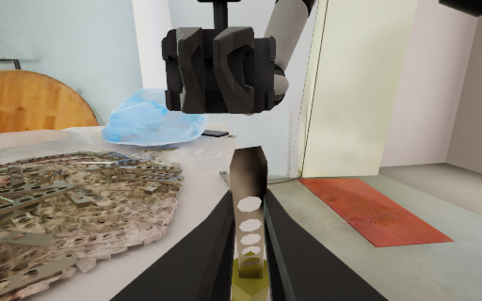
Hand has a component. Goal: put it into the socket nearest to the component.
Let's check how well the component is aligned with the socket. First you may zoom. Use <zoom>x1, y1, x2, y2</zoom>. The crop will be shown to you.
<zoom>190, 200, 290, 300</zoom>
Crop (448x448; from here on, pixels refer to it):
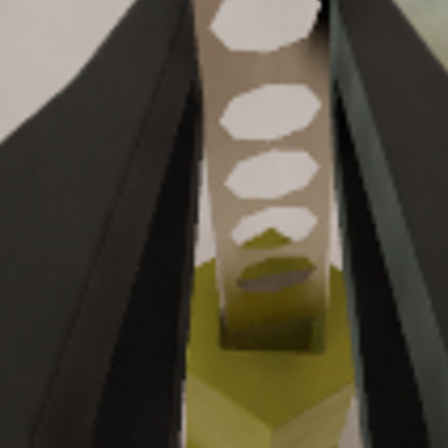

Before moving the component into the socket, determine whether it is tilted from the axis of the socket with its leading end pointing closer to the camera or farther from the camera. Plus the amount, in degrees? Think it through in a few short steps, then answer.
If it were straight, the component would be seen about 22° from end-on
It's seen about 23° from end-on
Its tail end leans 23 - 22 = 1° farther from the camera, so its leading end points closer to the camera
So: 1° closer

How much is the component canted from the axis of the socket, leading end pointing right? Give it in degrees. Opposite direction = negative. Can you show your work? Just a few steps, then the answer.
Leading end at (272, 300)
50 mm back along its center line: (264, 134)
If it were straight, that would be at (294, 140)
The difference has a component of 29.9 px left
At about 7.53 px/mm, that's 29.9 / 7.53 = 4.0 mm
Its tail end leans asin(4.0 / 50) = 5° that way, so its leading end points right
So: 5

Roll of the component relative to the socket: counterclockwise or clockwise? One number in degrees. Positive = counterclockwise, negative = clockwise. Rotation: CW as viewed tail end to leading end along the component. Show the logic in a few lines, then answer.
Across its leading end, its midline runs from (221, 309) to (323, 290)
Matched to the socket, that would run from (220, 299) to (324, 300)
So it's rolled about 11° counterclockwise
So: 11

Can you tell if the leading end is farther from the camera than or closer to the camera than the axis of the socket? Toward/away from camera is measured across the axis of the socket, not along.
Farther

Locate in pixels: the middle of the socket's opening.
(272, 320)

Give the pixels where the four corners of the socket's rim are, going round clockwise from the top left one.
(219, 288), (324, 293), (327, 354), (217, 349)

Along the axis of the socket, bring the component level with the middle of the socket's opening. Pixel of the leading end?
(271, 309)

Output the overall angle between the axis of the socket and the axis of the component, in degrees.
5
